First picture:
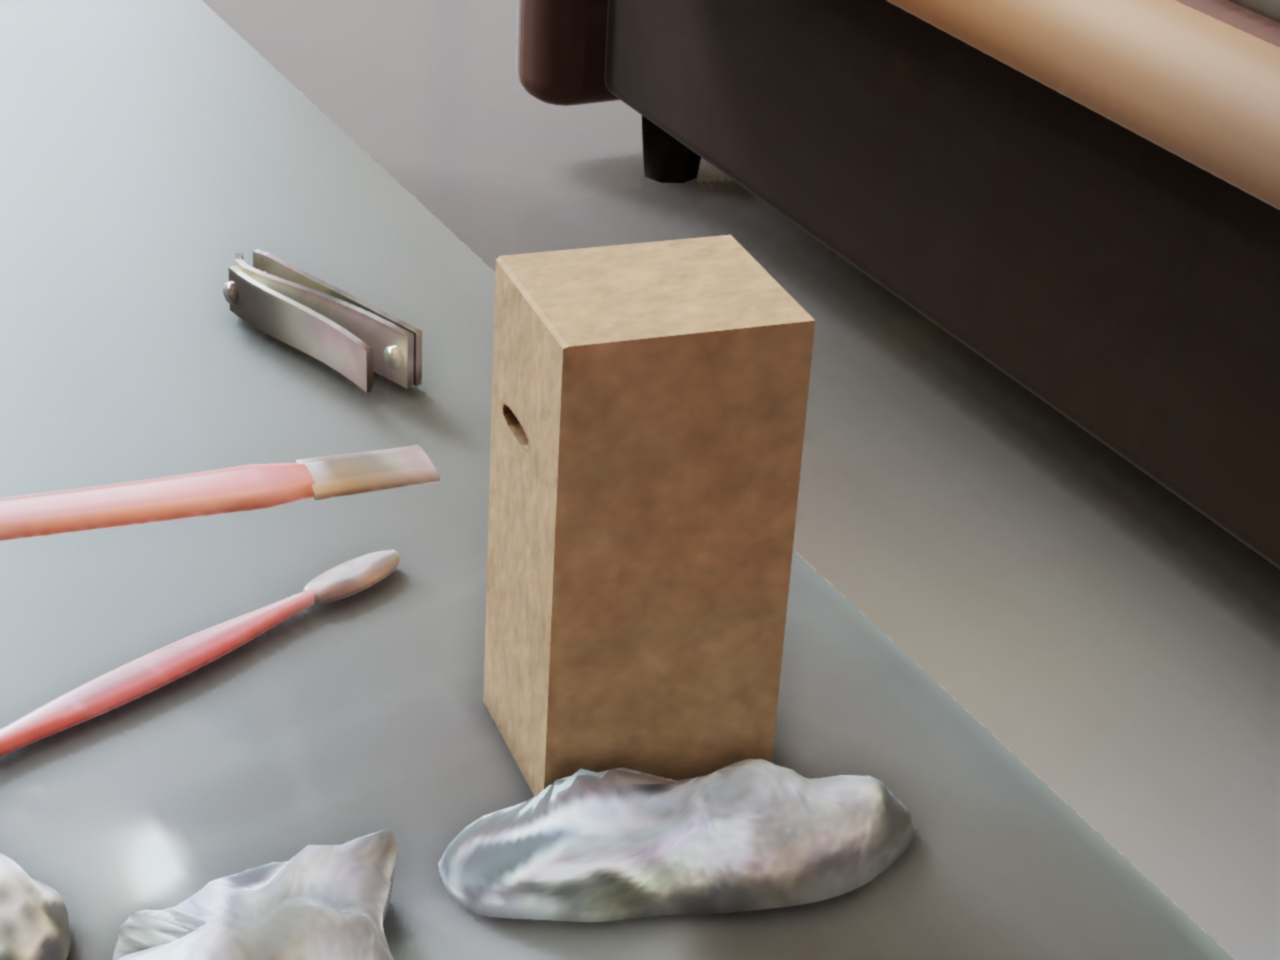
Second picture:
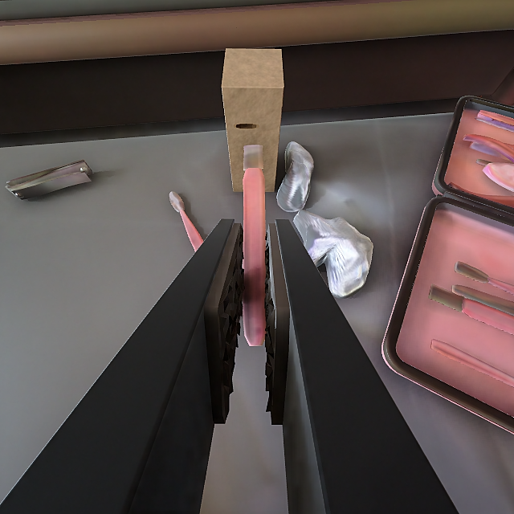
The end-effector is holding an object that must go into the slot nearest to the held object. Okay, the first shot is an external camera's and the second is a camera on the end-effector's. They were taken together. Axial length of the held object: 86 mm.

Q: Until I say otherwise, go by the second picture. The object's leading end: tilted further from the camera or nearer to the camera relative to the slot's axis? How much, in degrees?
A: 0°
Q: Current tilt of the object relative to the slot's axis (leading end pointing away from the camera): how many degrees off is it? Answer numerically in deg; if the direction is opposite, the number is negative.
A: 0
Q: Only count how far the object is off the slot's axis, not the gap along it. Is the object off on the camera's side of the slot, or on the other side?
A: the other side
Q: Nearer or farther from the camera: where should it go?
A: nearer
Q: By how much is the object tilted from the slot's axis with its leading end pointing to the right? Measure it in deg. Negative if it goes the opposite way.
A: -1
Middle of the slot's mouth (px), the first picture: (515, 426)
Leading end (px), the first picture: (429, 463)
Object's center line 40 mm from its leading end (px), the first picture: (77, 508)
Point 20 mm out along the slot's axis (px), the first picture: (349, 445)
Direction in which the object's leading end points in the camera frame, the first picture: [0.93, -0.13, 0.34]
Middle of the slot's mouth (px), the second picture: (246, 126)
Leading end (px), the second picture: (253, 146)
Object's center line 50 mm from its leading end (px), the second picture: (254, 241)
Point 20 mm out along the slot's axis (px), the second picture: (245, 156)
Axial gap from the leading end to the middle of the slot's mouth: 11.4 mm
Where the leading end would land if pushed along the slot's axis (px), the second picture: (253, 129)
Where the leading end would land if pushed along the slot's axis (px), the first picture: (523, 451)
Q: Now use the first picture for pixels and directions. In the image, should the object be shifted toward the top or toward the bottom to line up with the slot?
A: Toward the top
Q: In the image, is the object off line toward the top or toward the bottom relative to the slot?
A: Toward the bottom
